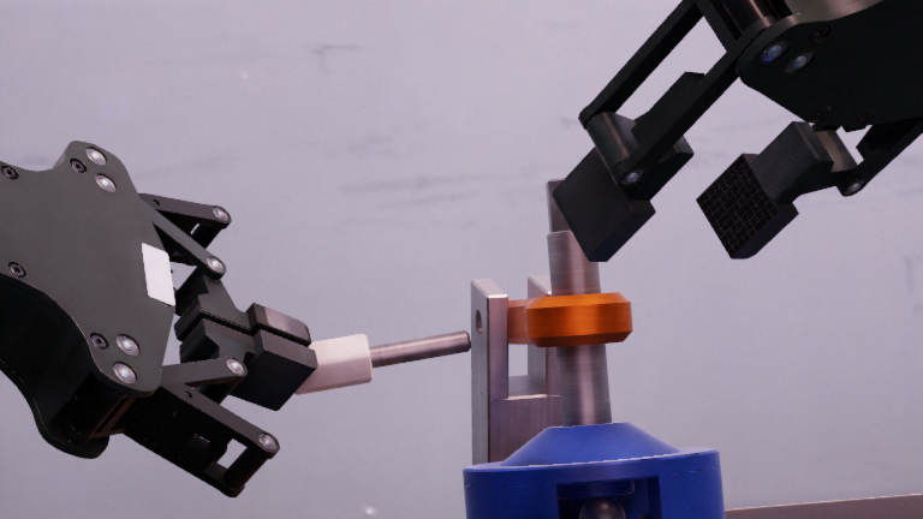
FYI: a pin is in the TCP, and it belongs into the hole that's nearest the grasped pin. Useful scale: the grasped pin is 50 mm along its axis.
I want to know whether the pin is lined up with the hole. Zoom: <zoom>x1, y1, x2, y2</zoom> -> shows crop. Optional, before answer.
<zoom>370, 280, 520, 430</zoom>
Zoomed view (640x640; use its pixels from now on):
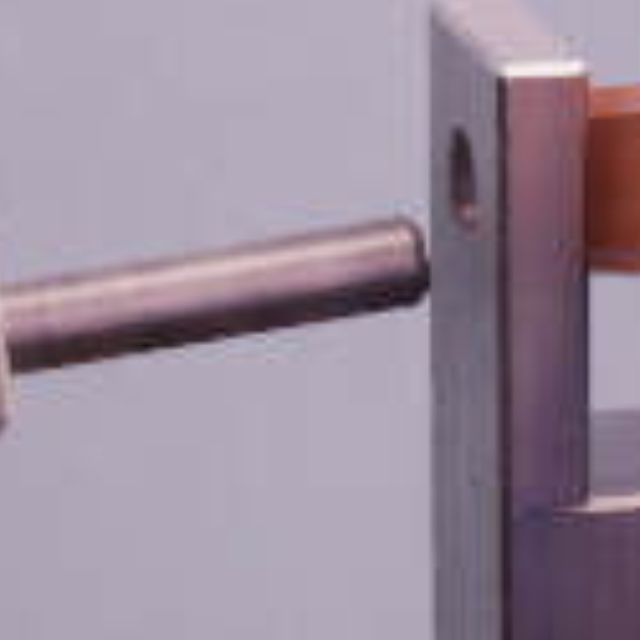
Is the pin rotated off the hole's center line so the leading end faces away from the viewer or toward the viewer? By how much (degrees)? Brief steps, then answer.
If it were straight, the pin would be seen about 78° from end-on
It's seen about 83° from end-on
Its rear end leans 83 - 78 = 5° away from the viewer, so its leading end points toward the viewer
Answer: 5 degrees toward
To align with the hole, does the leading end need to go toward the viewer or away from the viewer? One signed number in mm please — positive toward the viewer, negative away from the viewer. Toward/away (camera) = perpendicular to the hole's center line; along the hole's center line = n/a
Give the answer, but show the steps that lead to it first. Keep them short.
Leading end at (424,257), hole at (465,184)
Gap along the axis ≈ 2.8 mm
Pushed straight in, it lands at (465,254)
Its miss has a component of 4.5 px away from the viewer
Scale that way ≈ 3.39 px/mm
Offset = 4.5 / 3.39 = 1.3 mm
Answer: 1.3
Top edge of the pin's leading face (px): (416,211)
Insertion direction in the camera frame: [0.98, -0.06, 0.21]
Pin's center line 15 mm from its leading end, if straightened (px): (196,273)
